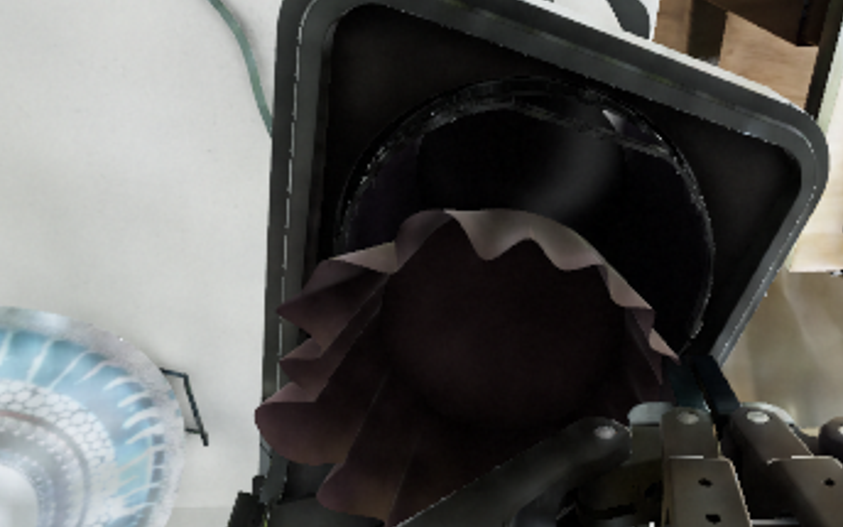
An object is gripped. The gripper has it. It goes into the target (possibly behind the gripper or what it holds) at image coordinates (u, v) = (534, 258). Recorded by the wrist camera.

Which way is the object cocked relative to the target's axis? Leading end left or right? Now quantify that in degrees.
2 deg right

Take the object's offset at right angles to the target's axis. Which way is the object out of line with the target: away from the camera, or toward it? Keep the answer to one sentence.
It is out of line away from the camera.

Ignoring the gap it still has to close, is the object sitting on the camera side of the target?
No

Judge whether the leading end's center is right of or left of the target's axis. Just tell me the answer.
left

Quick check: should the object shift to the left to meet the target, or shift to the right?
It should shift to the right.

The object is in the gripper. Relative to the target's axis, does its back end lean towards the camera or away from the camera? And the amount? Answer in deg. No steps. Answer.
13 deg towards

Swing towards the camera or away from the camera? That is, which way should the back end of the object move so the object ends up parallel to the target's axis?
away

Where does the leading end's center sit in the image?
[505, 328]

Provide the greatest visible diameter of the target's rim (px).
350

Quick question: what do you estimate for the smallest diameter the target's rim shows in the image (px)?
306

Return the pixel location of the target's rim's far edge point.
[537, 385]

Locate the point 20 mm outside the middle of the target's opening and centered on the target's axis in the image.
[536, 285]

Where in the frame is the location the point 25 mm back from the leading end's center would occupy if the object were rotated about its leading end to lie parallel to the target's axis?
[506, 372]

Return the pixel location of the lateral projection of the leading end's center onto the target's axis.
[537, 289]

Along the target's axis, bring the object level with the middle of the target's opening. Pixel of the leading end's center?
[505, 295]
